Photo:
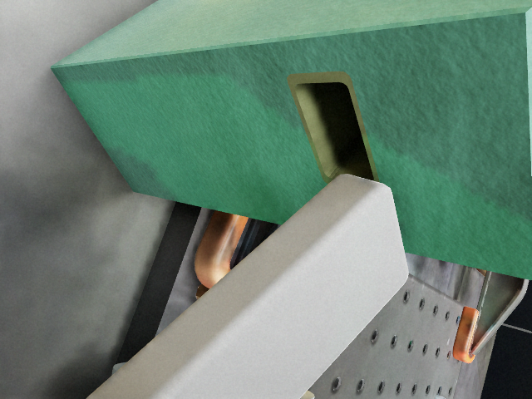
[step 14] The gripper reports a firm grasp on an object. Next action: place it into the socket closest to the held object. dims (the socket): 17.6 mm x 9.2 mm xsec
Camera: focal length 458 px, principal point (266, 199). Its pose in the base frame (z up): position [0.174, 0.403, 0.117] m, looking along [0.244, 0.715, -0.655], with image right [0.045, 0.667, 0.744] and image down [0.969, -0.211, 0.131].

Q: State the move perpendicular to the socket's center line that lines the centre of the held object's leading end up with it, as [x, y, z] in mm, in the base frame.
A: [-5.7, -3.1, -10.6]
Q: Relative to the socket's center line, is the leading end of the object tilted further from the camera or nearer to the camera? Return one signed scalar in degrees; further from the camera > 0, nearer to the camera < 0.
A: -7.7
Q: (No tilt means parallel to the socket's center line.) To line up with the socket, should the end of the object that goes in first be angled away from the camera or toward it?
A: away
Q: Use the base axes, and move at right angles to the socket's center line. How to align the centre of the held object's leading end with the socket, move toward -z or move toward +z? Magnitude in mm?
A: -z, 11 mm
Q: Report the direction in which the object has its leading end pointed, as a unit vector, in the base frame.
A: [-0.45, 0.87, 0.21]
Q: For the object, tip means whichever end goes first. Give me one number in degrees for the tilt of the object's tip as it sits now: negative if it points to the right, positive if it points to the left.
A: -9.7°
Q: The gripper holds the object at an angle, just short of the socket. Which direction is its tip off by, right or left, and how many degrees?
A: Right, 9.7 degrees
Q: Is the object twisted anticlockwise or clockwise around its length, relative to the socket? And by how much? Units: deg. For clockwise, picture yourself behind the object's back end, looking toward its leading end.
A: Anticlockwise, 1.8°
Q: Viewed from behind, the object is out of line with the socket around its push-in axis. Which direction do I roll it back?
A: Clockwise
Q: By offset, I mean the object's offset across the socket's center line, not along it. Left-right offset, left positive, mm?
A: -12 mm
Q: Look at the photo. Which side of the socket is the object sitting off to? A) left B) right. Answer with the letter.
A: B
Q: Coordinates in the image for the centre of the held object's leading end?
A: (381, 219)
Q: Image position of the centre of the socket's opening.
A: (335, 135)
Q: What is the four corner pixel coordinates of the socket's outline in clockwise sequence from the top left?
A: (292, 83), (346, 81), (375, 183), (326, 177)
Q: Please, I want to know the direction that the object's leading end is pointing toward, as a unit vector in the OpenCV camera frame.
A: [0.72, -0.59, 0.37]
